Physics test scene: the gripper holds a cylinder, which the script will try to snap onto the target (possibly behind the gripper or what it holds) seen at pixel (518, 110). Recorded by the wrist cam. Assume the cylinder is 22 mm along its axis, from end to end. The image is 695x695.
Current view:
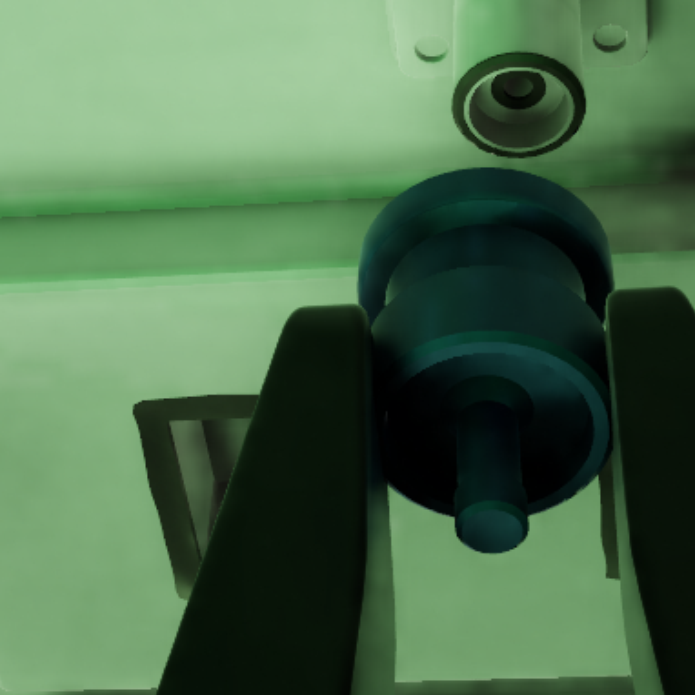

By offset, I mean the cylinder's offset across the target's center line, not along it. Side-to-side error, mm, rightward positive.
-2 mm
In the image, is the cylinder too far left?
Yes
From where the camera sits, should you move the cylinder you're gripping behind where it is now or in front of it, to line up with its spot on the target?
In front
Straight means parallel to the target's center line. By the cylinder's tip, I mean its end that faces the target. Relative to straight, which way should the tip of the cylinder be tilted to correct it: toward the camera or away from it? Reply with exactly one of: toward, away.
toward
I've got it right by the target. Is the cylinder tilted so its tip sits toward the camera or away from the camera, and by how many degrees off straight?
Tip away from the camera, 5.8°
